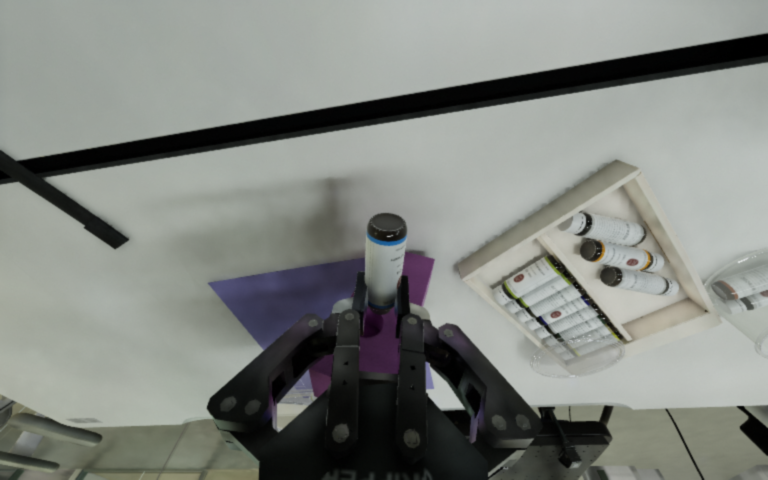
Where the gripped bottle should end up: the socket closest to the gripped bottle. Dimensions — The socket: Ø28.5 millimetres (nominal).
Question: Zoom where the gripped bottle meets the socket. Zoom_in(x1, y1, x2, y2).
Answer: zoom_in(280, 120, 500, 340)
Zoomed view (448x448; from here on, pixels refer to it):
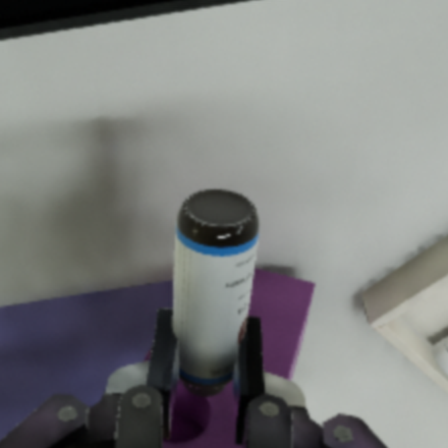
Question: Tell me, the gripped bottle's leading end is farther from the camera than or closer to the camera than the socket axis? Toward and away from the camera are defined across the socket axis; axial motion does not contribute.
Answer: Closer
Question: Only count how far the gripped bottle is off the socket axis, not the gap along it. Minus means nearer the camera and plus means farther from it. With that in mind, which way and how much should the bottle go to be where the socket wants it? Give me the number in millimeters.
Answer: +10.0 mm
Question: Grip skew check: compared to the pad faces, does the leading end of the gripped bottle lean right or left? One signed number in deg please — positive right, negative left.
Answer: 1
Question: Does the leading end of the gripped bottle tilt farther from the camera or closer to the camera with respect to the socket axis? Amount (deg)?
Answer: 0°
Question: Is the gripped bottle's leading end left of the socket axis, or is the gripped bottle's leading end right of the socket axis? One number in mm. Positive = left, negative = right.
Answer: -10.1
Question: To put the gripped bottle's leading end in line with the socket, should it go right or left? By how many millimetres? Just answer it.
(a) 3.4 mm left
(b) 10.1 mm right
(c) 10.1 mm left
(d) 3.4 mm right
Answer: c
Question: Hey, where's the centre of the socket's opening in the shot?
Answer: [176, 412]
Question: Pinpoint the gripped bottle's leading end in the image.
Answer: [204, 378]
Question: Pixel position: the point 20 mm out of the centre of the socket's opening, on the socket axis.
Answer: [177, 379]
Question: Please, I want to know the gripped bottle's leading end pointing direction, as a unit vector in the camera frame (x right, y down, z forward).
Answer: [-0.07, 0.81, 0.58]
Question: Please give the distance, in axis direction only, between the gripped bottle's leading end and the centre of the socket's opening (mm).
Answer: 32.8 mm
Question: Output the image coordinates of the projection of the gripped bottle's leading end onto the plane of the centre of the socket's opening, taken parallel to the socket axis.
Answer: [200, 434]
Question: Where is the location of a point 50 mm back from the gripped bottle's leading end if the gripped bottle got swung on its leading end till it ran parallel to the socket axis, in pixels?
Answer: [212, 267]
